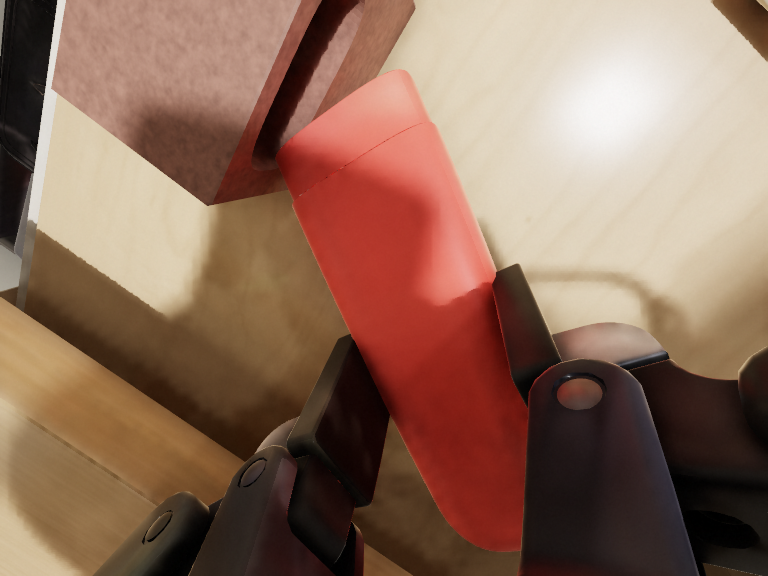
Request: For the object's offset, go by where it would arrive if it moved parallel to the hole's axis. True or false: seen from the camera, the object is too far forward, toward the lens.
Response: False
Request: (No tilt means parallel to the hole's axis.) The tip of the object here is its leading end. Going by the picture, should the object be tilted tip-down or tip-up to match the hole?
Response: tip-down
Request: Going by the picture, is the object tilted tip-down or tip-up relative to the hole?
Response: tip-up
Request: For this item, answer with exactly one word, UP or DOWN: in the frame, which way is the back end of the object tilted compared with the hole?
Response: DOWN
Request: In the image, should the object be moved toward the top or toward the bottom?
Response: Top
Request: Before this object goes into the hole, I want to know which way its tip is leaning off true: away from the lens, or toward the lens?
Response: Away from the lens
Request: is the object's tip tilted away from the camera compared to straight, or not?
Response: yes
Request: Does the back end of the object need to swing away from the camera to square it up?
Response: Yes
